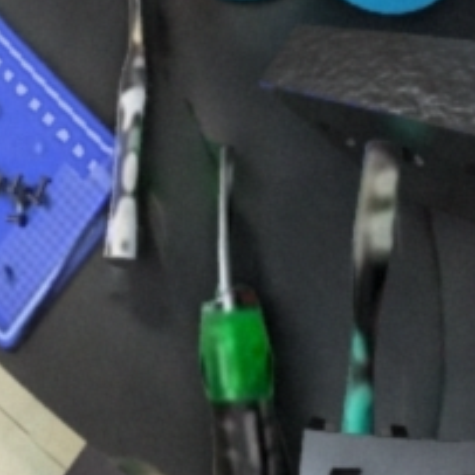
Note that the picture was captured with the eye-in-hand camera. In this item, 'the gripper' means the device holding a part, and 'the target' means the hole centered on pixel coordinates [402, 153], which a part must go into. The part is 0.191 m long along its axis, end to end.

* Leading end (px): (384, 144)
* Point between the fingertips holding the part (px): (354, 450)
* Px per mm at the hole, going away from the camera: 0.7
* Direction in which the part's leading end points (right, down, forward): [0.13, -0.97, 0.19]
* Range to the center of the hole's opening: 20.8 cm
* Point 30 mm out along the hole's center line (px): (357, 231)
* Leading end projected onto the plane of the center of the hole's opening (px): (391, 133)

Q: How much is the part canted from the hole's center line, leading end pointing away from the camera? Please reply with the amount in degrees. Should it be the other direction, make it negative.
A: +4

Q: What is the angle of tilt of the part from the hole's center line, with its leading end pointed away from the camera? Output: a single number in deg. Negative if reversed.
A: +4

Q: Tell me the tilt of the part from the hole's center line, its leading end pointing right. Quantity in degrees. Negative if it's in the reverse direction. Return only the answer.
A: -22

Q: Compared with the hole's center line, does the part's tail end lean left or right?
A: Right

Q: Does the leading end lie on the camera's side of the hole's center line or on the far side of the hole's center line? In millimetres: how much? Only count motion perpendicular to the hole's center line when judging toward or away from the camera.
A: Can't tell exactly from this view: probably between 19 mm to the camera's side and 5 mm to the camera's side. A closer look or another angle would help.
